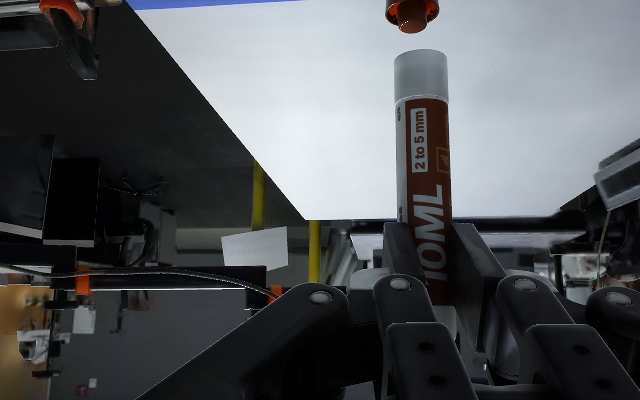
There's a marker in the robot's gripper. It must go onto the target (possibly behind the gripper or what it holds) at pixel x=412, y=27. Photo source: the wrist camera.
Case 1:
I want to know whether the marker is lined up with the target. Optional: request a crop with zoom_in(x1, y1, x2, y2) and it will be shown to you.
zoom_in(330, 0, 530, 200)
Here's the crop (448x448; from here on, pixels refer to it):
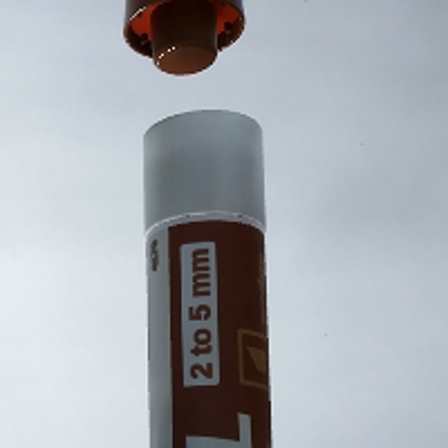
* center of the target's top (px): (185, 61)
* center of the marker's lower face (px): (202, 135)
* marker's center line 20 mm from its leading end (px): (205, 261)
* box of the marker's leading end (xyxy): [143, 108, 262, 160]
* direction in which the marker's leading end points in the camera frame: [0.01, -0.98, 0.19]
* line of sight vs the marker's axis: 65°
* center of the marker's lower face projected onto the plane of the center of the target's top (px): (198, 48)

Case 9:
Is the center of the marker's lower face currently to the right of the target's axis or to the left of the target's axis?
right

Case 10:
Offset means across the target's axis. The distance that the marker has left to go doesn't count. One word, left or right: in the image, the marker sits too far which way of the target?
right

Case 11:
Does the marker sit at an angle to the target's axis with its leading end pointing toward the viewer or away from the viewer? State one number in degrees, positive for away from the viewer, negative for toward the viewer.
-1

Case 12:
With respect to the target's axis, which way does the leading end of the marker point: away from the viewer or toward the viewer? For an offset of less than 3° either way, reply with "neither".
neither

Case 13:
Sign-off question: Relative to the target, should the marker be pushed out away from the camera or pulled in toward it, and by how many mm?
Out away from the camera, 3.6 mm

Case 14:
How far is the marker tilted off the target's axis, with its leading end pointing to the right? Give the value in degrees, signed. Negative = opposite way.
1

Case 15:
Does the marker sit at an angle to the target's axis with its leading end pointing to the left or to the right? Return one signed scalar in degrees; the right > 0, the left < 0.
1
